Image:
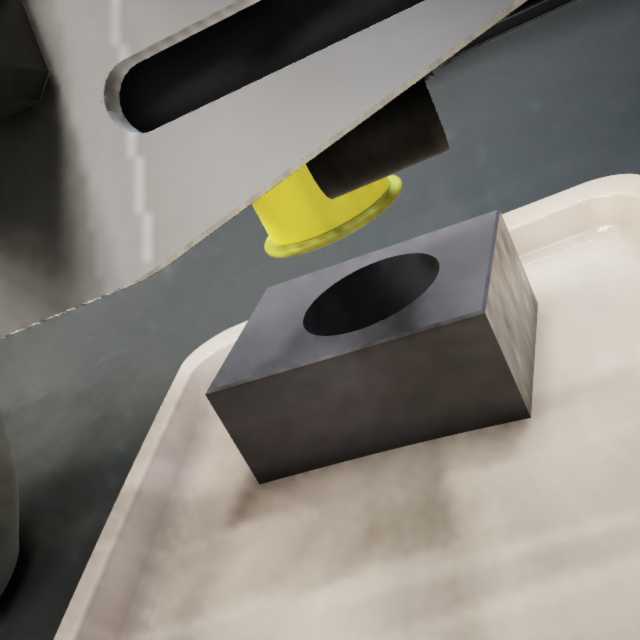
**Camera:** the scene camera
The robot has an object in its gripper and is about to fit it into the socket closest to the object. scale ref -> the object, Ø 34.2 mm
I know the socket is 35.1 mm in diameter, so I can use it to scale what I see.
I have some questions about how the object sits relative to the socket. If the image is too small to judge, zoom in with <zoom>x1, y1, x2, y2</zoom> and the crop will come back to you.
<zoom>190, 140, 460, 410</zoom>
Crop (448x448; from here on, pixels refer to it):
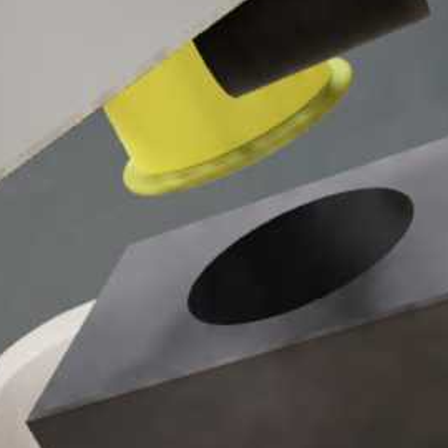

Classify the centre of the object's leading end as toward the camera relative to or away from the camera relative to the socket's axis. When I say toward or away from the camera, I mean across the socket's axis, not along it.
toward

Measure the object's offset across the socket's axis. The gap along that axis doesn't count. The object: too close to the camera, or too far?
Too close

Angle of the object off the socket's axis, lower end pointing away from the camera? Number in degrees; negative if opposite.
-1

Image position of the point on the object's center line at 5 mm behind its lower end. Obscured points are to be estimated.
(222, 97)

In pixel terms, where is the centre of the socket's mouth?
(298, 253)

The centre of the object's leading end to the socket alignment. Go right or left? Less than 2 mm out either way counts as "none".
none

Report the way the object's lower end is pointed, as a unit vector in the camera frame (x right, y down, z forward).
[0.45, 0.82, 0.36]

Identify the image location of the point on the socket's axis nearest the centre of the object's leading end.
(235, 125)

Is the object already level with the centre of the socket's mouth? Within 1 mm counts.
no

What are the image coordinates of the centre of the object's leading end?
(239, 129)

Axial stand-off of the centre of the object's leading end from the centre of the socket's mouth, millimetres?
21.1 mm

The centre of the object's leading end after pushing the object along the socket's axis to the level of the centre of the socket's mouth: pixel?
(302, 259)
